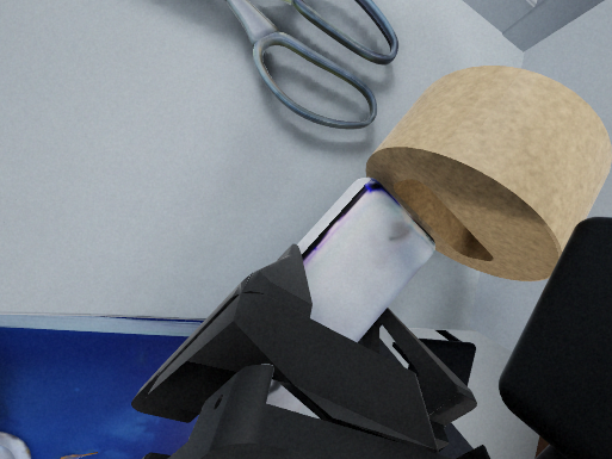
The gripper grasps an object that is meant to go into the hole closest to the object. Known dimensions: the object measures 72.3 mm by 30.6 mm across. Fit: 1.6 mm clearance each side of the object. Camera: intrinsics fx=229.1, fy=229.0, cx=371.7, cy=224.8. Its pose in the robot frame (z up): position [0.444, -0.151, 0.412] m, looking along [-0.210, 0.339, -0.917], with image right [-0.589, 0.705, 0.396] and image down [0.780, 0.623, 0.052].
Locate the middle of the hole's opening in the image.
[443, 223]
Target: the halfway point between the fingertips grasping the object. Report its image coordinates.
[336, 281]
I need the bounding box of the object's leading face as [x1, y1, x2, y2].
[366, 176, 438, 241]
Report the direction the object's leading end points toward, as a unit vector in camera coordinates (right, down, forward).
[0.66, -0.75, 0.08]
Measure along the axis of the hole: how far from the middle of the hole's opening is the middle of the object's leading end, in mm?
2.1 mm
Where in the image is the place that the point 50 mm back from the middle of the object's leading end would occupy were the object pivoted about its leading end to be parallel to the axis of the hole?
[358, 269]
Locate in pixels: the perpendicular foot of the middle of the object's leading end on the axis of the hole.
[441, 226]
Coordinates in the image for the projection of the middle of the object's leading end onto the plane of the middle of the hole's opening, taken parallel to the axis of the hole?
[404, 207]
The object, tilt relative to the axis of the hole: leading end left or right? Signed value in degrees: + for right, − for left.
5.6
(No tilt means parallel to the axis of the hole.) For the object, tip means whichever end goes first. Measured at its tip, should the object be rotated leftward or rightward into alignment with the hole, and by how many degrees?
Leftward, 5.6°
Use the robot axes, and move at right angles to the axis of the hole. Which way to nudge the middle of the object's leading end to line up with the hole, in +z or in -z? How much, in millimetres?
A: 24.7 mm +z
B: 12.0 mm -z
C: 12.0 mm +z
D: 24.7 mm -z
A
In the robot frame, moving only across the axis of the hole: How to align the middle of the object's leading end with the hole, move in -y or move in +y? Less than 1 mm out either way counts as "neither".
+y
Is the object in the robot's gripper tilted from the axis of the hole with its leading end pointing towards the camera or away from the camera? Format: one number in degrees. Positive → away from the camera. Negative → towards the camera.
-7.0
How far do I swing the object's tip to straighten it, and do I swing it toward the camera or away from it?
7.0°, away from the camera
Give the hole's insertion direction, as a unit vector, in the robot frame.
[-1.00, 0.00, 0.00]
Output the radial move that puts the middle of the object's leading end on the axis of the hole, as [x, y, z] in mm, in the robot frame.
[0.0, 16.1, 24.7]
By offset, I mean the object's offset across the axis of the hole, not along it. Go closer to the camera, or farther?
Closer.
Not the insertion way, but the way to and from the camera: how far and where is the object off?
13.7 mm too far from the camera
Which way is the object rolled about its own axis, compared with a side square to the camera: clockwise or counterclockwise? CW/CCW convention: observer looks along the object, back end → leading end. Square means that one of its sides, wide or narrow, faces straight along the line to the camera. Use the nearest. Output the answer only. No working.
Clockwise
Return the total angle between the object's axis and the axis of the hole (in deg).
8.9 degrees
